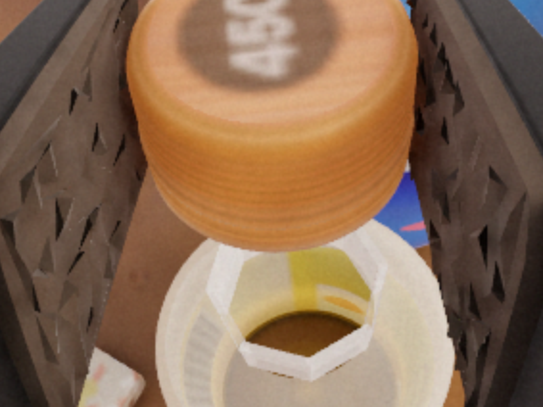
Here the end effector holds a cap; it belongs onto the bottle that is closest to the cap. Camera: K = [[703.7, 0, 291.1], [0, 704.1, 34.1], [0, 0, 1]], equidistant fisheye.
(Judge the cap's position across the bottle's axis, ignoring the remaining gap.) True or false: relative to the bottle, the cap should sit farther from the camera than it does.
False
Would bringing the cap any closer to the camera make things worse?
No
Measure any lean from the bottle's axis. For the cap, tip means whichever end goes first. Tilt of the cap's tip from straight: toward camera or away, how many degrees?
Toward, 11°
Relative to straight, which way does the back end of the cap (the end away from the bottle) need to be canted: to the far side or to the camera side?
Camera side
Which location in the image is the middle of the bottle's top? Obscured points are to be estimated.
[297, 278]
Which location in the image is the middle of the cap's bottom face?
[278, 140]
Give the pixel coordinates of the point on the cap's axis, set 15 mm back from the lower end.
[271, 54]
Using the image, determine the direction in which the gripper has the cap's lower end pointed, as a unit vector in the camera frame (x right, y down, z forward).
[0.04, 0.73, 0.68]
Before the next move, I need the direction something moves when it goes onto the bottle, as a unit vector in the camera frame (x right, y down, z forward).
[0.04, 0.58, 0.81]
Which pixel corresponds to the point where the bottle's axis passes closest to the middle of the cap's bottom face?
[291, 226]
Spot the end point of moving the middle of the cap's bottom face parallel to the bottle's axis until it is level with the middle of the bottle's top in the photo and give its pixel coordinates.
[286, 207]
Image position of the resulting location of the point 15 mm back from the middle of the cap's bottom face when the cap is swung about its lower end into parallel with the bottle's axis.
[270, 75]
